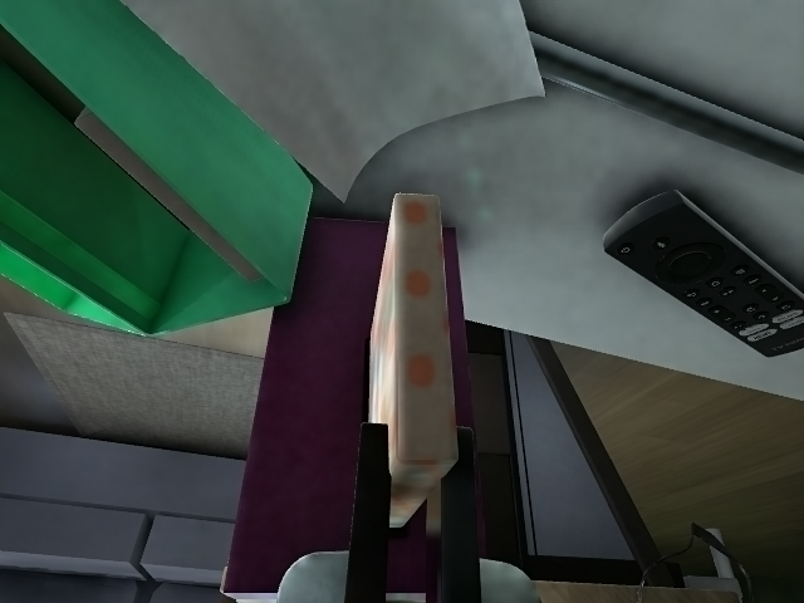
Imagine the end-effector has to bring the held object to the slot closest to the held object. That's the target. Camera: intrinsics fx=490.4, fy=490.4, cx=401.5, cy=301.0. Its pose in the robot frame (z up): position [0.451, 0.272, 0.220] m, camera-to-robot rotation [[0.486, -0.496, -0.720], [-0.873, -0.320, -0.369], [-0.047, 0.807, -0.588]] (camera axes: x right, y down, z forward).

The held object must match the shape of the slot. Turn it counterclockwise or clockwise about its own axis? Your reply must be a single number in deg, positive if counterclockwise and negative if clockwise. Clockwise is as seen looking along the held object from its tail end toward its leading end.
-1

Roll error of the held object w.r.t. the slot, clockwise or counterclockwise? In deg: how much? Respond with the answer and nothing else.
Counterclockwise, 1°

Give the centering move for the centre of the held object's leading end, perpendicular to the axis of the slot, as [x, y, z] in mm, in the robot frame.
[0.1, -0.2, 0.0]

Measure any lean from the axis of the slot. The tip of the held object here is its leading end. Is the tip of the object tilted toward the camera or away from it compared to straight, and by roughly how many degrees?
Away from the camera, 4°

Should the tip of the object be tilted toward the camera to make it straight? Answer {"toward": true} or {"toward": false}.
{"toward": true}

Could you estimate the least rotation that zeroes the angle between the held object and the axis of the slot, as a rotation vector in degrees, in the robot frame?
[-2, 4, 0]

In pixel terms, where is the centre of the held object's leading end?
(385, 420)

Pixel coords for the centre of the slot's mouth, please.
(385, 425)

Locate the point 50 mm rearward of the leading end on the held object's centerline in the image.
(398, 359)

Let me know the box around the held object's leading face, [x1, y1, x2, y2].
[366, 333, 404, 528]

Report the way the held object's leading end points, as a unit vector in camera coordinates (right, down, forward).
[-0.10, 0.53, 0.84]

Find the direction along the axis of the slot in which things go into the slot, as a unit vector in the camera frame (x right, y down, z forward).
[-0.10, 0.58, 0.81]

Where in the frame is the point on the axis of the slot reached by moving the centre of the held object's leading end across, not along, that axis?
(386, 420)

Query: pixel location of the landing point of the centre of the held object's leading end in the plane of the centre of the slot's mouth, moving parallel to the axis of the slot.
(384, 425)

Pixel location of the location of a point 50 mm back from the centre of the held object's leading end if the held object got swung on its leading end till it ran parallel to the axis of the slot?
(400, 348)
